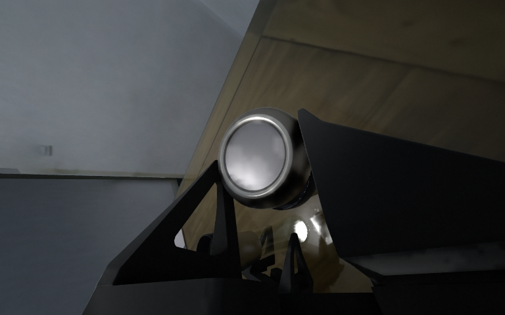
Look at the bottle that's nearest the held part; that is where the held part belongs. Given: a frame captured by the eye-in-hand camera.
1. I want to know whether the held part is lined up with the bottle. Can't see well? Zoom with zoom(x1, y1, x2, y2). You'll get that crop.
zoom(210, 100, 390, 280)
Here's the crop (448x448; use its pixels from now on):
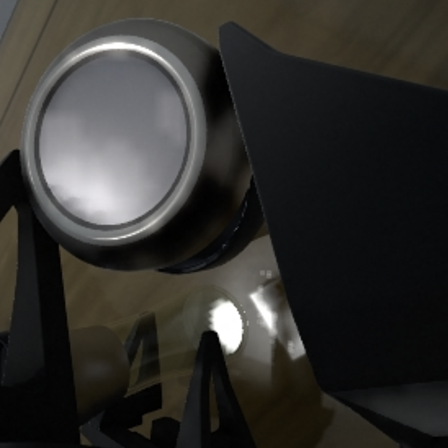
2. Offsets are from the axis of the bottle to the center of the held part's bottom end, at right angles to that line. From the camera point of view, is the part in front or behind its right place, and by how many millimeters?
In front, 5.9 mm
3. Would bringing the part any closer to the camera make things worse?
Yes
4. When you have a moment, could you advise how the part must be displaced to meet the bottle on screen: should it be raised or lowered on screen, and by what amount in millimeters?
Lowered, 8.0 mm
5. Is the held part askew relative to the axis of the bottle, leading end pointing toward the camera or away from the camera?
away
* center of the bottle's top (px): (163, 176)
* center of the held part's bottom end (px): (128, 144)
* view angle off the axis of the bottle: 38°
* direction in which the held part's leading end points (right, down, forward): [0.52, 0.12, 0.84]
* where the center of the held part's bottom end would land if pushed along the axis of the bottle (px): (182, 152)
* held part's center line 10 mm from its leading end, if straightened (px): (101, 139)
